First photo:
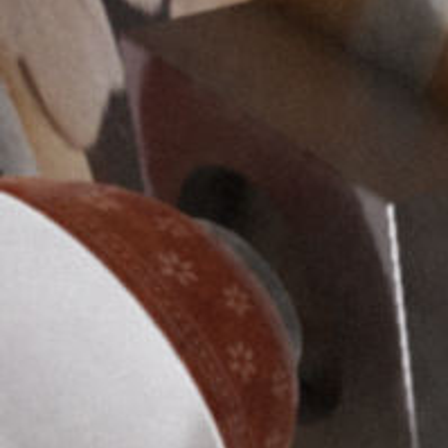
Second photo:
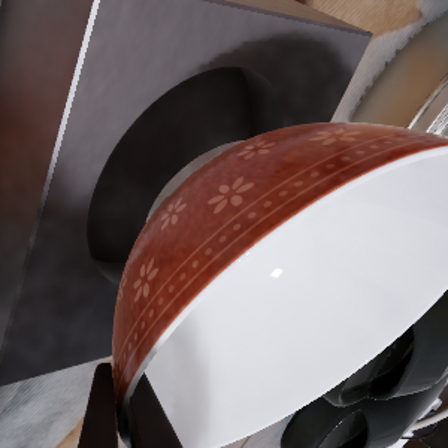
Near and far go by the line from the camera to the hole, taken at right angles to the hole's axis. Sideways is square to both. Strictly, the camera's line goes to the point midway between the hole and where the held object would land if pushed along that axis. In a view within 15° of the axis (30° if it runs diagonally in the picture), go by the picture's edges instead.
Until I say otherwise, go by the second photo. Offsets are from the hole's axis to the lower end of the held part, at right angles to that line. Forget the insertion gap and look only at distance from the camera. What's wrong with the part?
Too far from the camera.

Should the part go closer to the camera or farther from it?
Closer

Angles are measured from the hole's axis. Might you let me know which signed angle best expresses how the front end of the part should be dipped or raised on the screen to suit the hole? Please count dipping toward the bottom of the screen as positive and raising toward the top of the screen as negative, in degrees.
+10°

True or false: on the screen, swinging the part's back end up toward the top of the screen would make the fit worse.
False

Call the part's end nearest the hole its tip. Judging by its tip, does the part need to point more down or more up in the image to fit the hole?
down
